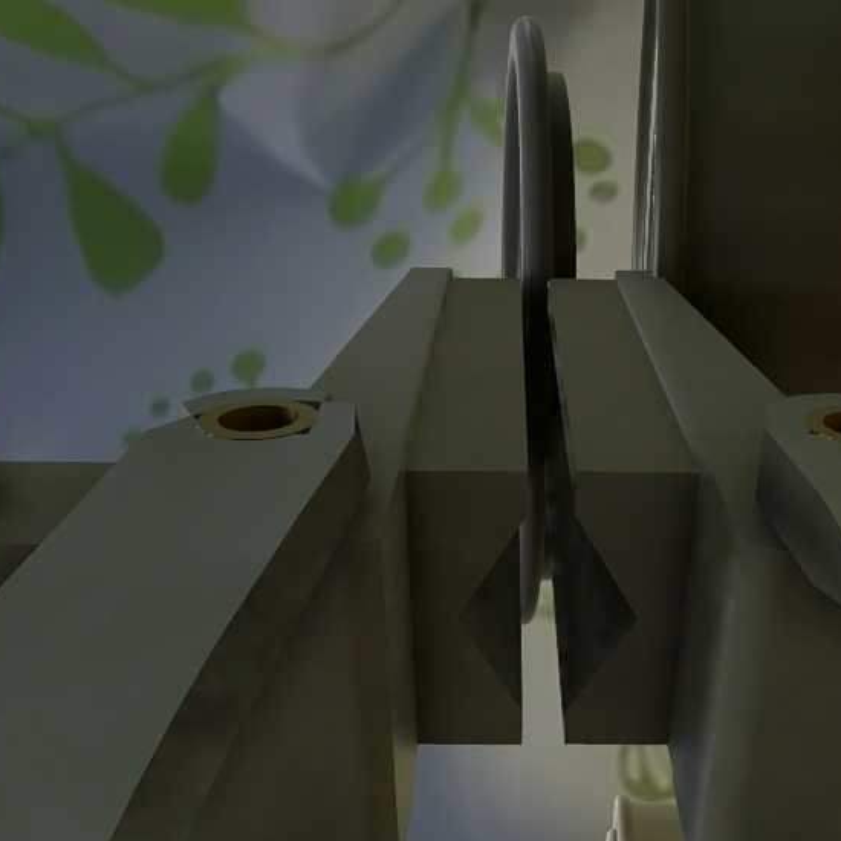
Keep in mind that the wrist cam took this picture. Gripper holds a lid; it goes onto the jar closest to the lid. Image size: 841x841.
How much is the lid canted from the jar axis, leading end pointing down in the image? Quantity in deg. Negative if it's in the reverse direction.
0

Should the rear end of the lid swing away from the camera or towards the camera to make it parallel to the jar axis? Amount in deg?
away, 8°

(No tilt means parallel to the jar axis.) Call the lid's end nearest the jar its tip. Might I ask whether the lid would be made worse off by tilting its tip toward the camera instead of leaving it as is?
No

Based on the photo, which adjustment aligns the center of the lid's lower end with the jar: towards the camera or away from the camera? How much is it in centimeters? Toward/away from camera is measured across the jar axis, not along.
Unclear from this view: somewhere between 1.00 cm towards and 1.70 cm away. A closer look or another angle would help.

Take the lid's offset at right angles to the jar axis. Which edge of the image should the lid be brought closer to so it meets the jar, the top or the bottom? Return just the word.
top

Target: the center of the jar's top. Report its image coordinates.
[637, 297]

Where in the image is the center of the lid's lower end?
[550, 340]

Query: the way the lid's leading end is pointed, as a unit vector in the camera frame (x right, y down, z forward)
[1.00, 0.00, 0.05]

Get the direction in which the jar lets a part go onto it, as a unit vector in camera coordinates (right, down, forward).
[1.00, 0.02, -0.08]

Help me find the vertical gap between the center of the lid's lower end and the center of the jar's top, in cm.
1.33 cm

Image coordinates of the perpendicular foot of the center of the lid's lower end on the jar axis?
[554, 297]

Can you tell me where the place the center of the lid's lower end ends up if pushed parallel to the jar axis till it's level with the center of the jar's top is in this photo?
[637, 341]
